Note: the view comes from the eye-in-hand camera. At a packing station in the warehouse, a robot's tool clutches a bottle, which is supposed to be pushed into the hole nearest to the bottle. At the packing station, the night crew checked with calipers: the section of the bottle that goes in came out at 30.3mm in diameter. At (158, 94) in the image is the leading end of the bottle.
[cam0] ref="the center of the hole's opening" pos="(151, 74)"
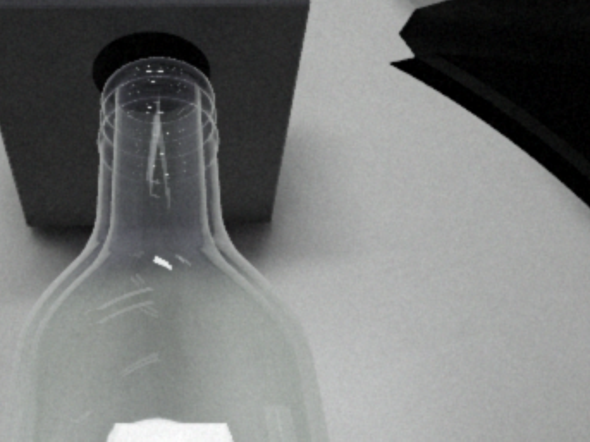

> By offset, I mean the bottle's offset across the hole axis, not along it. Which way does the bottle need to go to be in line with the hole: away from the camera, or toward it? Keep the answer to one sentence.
It needs to go toward the camera.
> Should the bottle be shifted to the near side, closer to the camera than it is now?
Yes
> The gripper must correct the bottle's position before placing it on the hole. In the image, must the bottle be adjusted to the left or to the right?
To the left
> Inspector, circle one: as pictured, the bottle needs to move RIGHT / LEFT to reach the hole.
Left
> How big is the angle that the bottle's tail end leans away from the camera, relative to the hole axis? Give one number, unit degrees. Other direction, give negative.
-1
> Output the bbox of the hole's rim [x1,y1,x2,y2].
[92, 31, 210, 112]
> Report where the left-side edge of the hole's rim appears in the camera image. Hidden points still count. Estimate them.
(92, 74)
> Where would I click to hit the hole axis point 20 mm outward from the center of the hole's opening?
(151, 134)
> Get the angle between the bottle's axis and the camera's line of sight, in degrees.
47°
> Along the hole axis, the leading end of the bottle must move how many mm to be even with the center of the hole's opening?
2.7 mm
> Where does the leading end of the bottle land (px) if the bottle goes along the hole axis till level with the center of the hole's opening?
(158, 86)
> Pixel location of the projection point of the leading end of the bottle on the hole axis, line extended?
(151, 82)
